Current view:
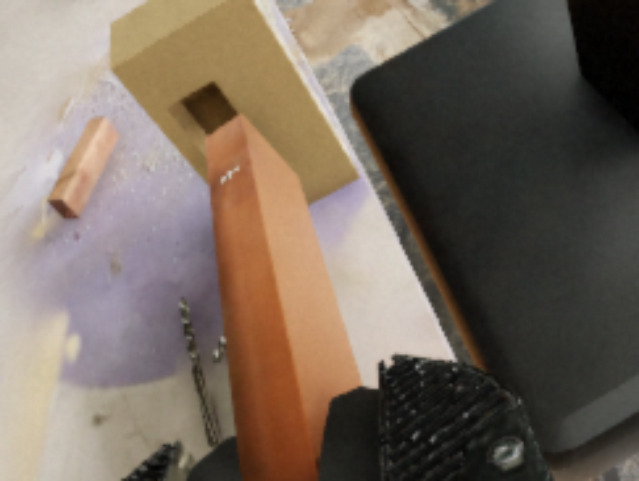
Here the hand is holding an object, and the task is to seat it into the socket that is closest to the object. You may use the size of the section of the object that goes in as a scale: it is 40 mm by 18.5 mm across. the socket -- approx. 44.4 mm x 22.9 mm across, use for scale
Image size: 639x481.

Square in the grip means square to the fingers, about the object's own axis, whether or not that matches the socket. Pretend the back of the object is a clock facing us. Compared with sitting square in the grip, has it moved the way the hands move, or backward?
It has moved backward, 8°.

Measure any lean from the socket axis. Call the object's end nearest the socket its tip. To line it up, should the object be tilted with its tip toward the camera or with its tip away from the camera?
Tilt it 7° with its tip toward the camera.

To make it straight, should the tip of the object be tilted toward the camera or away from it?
The tip should be tilted 7° toward the camera.

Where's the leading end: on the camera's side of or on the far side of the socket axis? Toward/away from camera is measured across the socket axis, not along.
far side

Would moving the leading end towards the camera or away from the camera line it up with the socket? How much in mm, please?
towards, 2.6 mm

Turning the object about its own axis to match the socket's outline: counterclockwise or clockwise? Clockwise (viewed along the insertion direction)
clockwise

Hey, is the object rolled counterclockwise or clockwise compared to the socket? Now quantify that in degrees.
counterclockwise, 7°

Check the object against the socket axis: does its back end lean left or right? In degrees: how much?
left, 3°

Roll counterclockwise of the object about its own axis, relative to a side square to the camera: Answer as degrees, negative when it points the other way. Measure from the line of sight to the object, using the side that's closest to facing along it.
26

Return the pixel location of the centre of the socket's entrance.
(217, 130)

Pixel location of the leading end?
(252, 159)

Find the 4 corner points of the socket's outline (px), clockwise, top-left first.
(165, 108), (213, 80), (264, 150), (220, 174)

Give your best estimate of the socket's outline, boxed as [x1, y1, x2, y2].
[165, 80, 264, 174]

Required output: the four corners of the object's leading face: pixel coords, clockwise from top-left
(203, 139), (241, 112), (299, 178), (263, 202)

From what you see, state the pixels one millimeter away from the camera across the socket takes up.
1.9

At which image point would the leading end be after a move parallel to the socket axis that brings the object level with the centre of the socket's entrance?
(243, 128)
